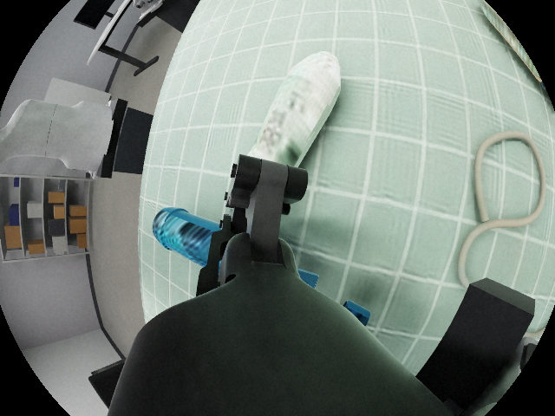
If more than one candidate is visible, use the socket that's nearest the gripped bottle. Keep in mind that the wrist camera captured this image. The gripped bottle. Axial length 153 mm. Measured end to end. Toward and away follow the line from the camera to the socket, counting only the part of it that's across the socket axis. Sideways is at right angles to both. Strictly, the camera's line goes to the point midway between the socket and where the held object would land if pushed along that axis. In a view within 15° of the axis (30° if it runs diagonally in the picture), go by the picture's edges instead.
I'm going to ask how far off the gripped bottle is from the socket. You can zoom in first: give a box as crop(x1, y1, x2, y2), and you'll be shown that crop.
crop(290, 250, 390, 350)
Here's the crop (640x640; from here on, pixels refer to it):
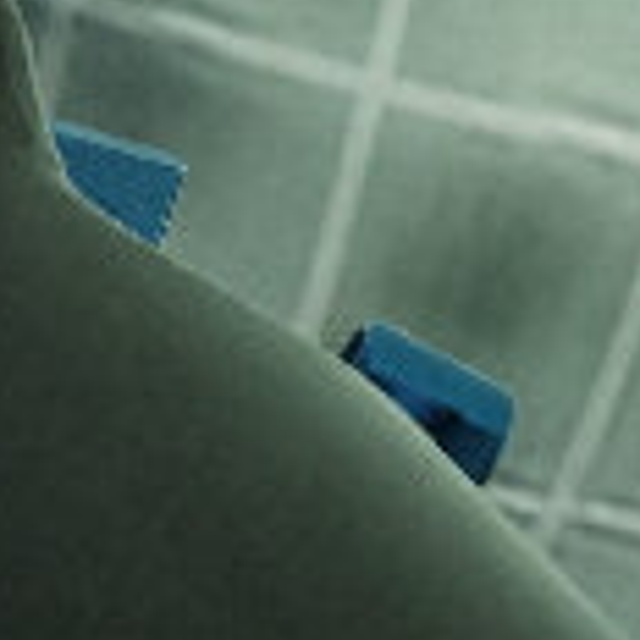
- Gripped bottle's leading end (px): (167, 220)
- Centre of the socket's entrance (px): (328, 391)
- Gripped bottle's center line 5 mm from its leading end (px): (124, 207)
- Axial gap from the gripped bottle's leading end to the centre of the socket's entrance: 25.4 mm
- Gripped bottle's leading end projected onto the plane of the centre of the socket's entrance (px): (369, 323)
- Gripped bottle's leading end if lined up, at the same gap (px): (129, 288)
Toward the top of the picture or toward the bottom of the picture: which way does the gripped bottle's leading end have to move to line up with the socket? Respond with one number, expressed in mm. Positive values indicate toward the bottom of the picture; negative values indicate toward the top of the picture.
8.6
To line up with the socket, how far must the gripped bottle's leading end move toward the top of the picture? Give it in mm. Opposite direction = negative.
-8.6
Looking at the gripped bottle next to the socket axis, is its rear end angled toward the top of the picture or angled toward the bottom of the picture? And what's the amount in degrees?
Down, 10°
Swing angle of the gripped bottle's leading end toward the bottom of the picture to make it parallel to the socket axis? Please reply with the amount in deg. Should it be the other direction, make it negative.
10
